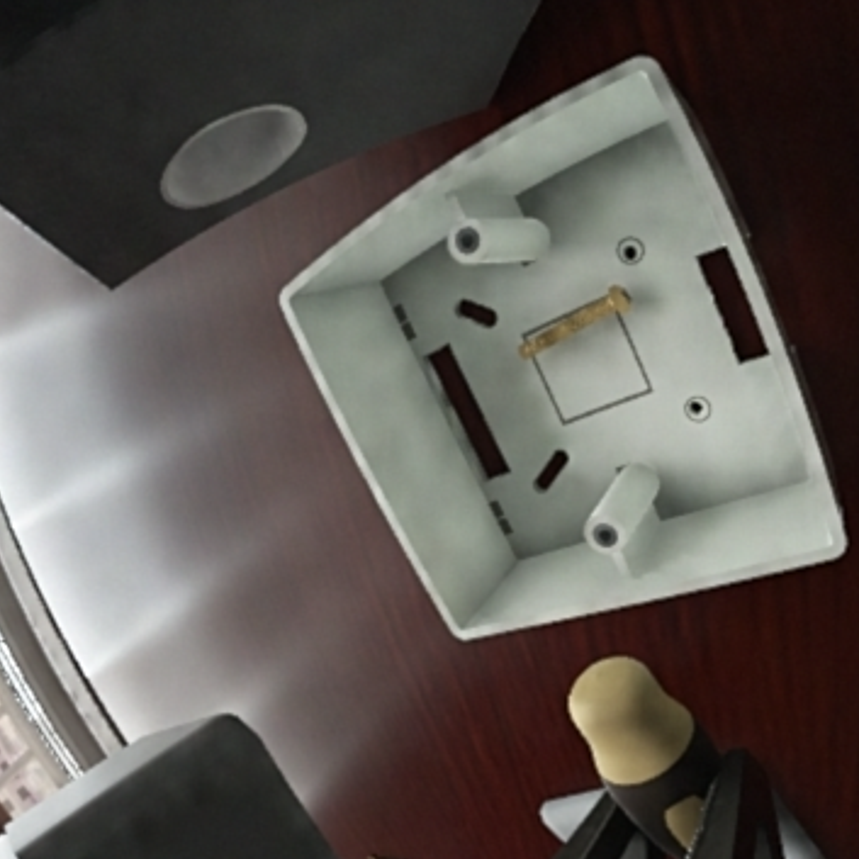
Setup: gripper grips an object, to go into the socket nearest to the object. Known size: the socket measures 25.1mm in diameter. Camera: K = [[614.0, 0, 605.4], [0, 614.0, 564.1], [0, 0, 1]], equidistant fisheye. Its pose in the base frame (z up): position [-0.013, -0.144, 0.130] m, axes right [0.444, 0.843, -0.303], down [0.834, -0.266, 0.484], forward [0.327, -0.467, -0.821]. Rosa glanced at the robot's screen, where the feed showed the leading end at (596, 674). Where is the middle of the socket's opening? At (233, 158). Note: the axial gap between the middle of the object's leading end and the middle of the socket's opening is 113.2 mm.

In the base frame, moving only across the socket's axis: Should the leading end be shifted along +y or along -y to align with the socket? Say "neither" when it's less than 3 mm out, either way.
-y
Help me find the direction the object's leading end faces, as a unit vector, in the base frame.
[-1.00, -0.02, 0.08]
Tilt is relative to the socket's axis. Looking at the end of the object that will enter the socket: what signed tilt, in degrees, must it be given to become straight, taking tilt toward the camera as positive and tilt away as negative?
-2.9°
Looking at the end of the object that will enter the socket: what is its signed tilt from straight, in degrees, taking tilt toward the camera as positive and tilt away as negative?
2.9°
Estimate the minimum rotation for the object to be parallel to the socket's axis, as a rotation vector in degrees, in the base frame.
[0, -5, -1]
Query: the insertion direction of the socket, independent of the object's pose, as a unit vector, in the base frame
[-1.00, 0.00, 0.00]
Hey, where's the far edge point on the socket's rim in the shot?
(250, 184)
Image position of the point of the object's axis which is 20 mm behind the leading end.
(645, 743)
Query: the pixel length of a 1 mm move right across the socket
5.9
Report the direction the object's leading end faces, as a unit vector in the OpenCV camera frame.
[-0.48, -0.79, -0.38]
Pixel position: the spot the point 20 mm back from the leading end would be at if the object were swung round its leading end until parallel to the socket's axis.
(641, 750)
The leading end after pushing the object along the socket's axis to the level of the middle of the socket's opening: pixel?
(295, 122)
